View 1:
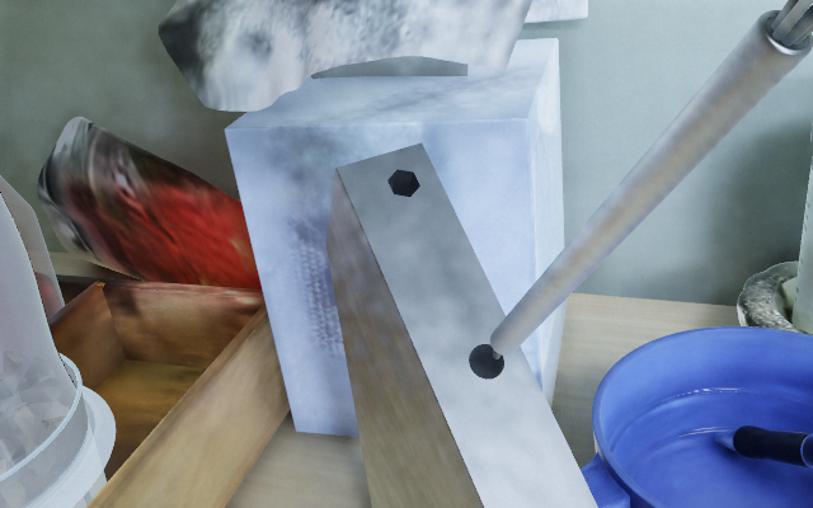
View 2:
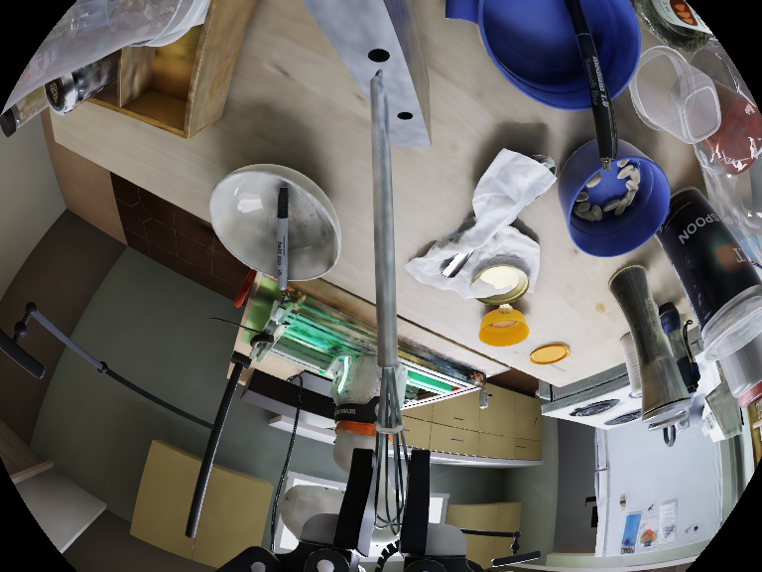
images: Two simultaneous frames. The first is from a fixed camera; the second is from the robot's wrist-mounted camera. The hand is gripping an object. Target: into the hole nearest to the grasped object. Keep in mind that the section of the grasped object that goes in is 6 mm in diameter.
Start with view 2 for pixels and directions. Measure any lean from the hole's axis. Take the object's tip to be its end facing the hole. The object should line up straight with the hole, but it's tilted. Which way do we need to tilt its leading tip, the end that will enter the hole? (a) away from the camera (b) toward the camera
b
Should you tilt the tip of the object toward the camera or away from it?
toward
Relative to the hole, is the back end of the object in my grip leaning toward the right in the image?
Yes
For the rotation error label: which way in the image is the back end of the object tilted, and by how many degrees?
Right, 3°
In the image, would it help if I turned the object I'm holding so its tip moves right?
Yes
